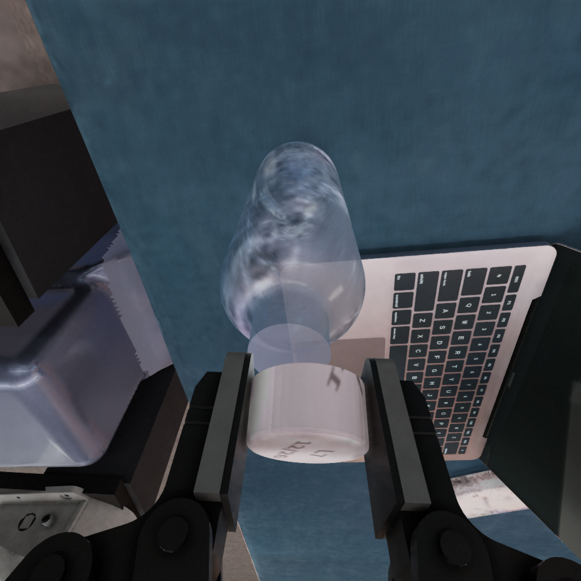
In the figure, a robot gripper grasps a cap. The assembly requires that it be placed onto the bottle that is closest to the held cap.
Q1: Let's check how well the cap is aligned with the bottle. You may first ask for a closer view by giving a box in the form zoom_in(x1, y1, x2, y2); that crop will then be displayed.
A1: zoom_in(170, 280, 390, 500)
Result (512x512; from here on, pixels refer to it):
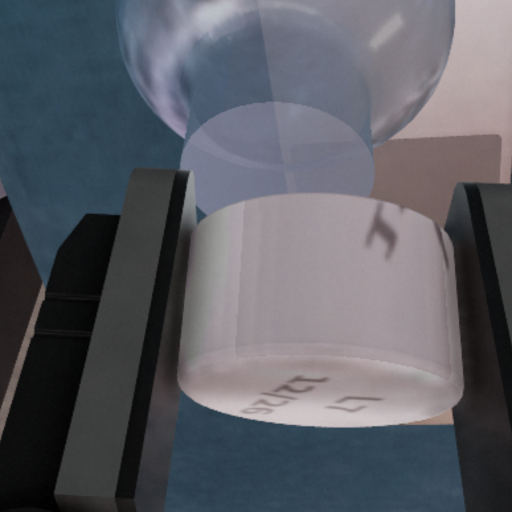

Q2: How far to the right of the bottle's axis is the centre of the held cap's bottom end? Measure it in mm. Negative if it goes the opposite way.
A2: 5.9

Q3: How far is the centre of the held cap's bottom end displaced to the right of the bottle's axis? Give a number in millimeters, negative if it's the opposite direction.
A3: 5.9

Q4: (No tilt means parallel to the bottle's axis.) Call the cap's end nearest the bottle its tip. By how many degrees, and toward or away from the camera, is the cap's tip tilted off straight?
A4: 17 degrees, toward the camera.

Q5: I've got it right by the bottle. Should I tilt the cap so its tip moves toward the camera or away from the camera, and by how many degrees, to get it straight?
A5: Tip away from the camera, 17°

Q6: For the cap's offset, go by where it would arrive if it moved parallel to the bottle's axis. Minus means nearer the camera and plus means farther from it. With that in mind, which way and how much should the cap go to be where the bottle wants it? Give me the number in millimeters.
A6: -1.4 mm

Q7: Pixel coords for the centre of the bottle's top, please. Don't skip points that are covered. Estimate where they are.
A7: [276, 174]

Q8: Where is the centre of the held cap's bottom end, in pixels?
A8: [320, 249]

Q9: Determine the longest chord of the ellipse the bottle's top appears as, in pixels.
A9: 193 px

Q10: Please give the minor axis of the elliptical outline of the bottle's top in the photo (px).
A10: 135 px

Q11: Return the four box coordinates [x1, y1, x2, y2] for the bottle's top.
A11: [181, 102, 374, 238]

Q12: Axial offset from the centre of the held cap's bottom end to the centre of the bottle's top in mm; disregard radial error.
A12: 10.9 mm

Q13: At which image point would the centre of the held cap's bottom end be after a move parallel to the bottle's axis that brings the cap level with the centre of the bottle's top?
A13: [320, 183]
